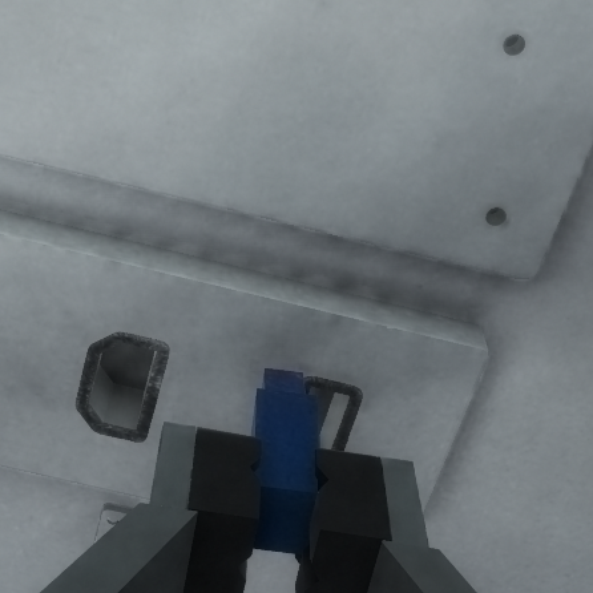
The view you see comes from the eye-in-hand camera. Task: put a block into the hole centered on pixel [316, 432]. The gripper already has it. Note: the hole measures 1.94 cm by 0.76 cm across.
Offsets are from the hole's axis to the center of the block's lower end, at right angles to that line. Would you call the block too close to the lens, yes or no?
Yes
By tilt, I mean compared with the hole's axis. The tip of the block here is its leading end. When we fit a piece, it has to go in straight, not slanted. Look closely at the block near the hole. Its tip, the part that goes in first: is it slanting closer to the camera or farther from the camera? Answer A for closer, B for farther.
B
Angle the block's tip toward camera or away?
toward
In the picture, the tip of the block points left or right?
left
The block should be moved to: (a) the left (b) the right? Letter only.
b
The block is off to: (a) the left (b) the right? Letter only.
a
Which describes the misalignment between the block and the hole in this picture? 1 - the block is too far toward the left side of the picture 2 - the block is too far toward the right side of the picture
1
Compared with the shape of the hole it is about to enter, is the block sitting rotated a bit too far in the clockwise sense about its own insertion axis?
No
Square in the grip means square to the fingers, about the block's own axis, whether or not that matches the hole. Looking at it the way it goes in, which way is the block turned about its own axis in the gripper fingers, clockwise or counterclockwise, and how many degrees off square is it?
2° counterclockwise
